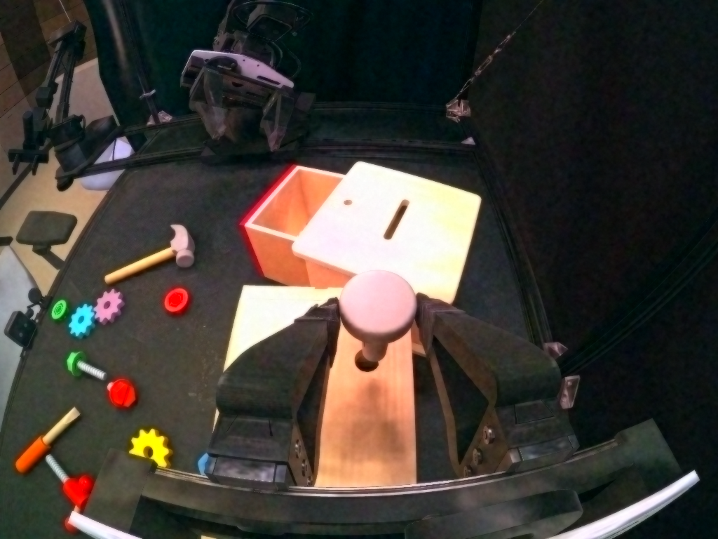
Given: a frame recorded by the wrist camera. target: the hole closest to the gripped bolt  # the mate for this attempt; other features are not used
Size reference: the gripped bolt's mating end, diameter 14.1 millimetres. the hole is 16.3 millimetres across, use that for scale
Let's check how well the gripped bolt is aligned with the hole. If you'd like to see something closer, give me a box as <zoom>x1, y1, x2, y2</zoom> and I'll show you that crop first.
<zoom>310, 300, 430, 420</zoom>
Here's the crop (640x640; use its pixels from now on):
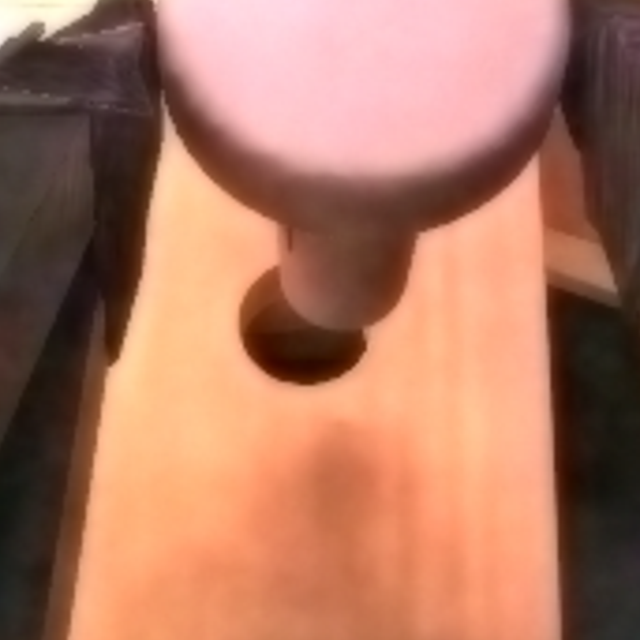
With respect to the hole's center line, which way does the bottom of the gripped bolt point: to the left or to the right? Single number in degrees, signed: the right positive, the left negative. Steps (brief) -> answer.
Bottom at (343, 273)
50 mm back along its center line: (363, 33)
If it were straight, that would be at (366, 40)
The difference has a component of 3.9 px to the left
At about 12.14 px/mm, that's 3.9 / 12.14 = 0.3 mm
Its rear end leans asin(0.3 / 50) = 0° that way
Answer: 0
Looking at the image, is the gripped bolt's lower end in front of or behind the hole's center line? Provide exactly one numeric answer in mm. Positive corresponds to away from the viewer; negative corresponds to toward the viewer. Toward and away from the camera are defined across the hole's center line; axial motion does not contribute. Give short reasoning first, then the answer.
Bottom at (343, 273), hole at (305, 322)
Gap along the axis ≈ 26.2 mm
Pushed straight in, it lands at (335, 355)
Its miss has a component of 31.2 px toward the viewer
Scale that way ≈ 7.65 px/mm
Offset = 31.2 / 7.65 = 4.1 mm
Answer: -4.1
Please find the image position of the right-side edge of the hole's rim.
(373, 326)
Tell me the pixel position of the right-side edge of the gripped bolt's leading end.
(407, 277)
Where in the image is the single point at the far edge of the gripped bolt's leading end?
(347, 216)
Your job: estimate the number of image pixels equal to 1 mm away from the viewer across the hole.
7.6
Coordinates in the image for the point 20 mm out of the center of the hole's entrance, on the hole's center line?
(309, 258)
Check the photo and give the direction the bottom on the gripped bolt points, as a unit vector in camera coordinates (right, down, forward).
[0.01, 0.61, 0.79]
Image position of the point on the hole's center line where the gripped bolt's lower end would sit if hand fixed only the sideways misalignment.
(310, 236)
